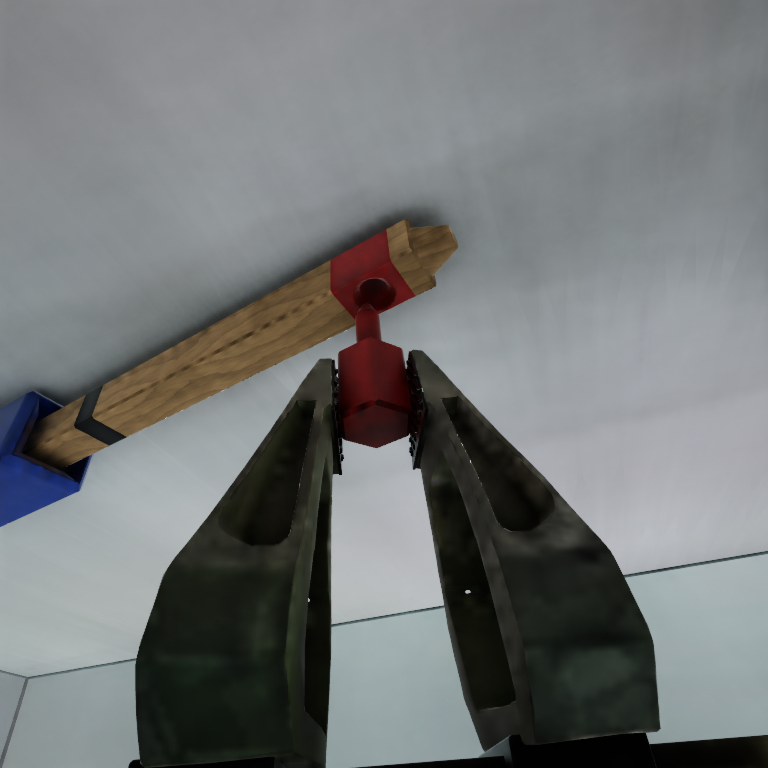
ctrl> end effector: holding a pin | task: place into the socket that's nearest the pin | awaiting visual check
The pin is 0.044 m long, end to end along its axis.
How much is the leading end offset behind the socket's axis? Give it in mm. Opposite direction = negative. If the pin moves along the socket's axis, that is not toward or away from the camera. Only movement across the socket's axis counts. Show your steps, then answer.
Leading end at (366, 307), socket at (374, 294)
Gap along the axis ≈ 2.5 mm
Pushed straight in, it lands at (366, 301)
Its miss has a component of 5.9 px away from the viewer
Scale that way ≈ 2.63 px/mm
Offset = 5.9 / 2.63 = 2.2 mm
So: 2.2
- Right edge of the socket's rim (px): (393, 293)
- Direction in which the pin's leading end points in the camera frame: [-0.07, -0.75, 0.66]
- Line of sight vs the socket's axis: 40°
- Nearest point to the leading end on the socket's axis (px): (374, 300)
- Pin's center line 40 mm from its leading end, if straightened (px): (374, 415)
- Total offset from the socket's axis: 3.4 mm
